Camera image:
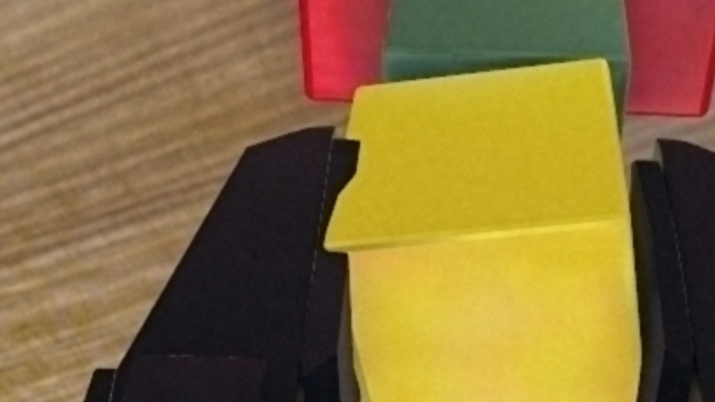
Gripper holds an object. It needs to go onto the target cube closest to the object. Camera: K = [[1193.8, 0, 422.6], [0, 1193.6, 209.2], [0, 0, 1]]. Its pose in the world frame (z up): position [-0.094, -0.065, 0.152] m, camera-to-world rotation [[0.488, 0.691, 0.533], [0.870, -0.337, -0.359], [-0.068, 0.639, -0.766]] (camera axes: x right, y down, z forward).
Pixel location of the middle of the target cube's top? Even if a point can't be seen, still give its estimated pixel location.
(500, 157)
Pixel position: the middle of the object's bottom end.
(495, 175)
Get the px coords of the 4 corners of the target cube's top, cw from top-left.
(379, 50), (633, 60), (608, 252), (384, 242)
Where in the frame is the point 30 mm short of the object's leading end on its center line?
(493, 344)
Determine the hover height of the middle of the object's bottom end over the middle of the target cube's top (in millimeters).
4 mm
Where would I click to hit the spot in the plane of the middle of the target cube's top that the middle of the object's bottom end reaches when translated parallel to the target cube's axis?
(496, 154)
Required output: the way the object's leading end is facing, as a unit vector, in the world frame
[0.06, -0.05, -1.00]
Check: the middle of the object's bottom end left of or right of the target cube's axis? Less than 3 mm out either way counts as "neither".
neither
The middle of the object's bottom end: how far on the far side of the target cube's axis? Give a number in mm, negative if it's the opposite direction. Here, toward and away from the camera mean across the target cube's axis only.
-1
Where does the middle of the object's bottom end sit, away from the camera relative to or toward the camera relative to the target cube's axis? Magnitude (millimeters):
toward, 1 mm
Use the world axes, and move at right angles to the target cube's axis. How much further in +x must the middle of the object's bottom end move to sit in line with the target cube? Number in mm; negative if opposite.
+1
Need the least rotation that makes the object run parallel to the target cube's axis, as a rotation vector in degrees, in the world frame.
[3, 3, 0]
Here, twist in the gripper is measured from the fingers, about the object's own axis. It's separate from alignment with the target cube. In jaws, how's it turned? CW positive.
-9.3°
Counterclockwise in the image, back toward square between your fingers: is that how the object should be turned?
No
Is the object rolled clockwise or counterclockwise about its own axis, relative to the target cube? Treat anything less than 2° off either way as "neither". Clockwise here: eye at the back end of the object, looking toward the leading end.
counterclockwise
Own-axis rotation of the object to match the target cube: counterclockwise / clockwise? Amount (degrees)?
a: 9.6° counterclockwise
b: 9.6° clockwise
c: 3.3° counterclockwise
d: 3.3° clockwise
b
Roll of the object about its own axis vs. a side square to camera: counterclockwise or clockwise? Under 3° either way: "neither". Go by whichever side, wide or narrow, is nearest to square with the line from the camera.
counterclockwise
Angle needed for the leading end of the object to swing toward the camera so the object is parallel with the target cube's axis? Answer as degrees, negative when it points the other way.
+4.3
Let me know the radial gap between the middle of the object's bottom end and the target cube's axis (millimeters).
1 mm
